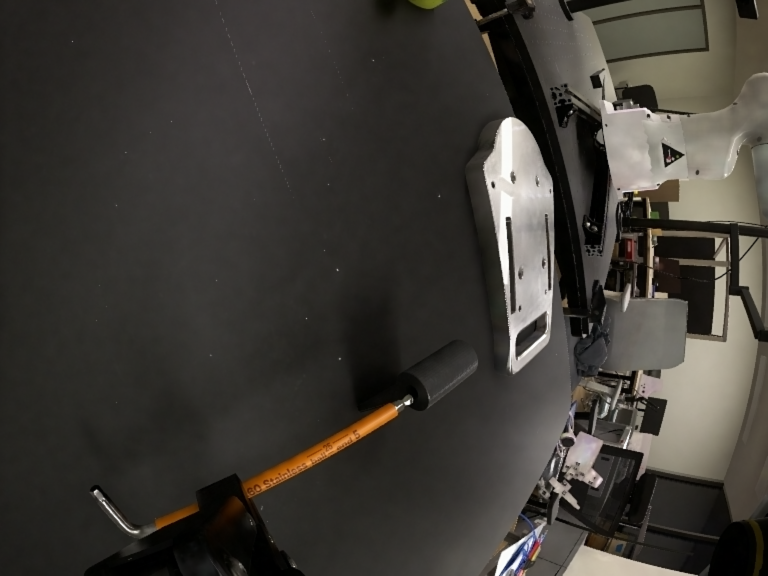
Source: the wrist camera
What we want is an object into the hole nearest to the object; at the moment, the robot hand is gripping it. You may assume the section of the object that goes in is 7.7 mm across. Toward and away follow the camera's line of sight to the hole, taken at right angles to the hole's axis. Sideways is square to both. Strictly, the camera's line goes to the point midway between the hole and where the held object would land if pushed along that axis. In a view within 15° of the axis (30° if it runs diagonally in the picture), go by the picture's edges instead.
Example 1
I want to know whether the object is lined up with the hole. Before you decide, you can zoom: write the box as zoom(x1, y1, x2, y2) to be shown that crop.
zoom(350, 360, 450, 460)
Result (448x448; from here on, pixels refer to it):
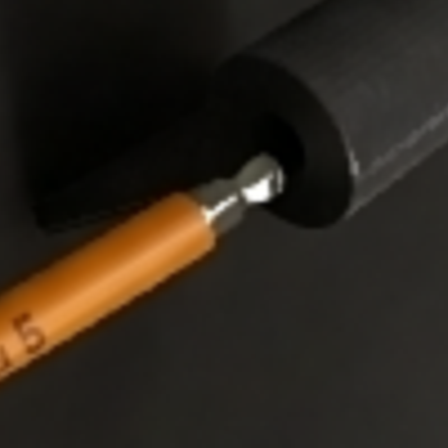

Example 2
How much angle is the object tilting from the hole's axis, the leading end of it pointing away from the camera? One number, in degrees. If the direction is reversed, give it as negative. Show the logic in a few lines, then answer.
Leading end at (274, 169)
30 mm back along its center line: (60, 301)
If it were straight, that would be at (78, 298)
The difference has a component of 19.7 px farther from the camera
At about 3.96 px/mm, that's 19.7 / 3.96 = 5.0 mm
Its tail end leans asin(5.0 / 30) = 10° that way, so its leading end points closer to the camera
Final answer: -10
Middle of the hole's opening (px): (277, 144)
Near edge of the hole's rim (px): (295, 131)
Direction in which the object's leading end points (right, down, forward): [0.80, -0.34, 0.50]
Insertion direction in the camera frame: [0.73, -0.27, 0.63]
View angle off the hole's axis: 55°
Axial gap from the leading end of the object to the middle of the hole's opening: 2.4 mm
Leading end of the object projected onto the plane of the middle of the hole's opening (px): (288, 159)
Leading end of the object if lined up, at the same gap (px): (263, 153)
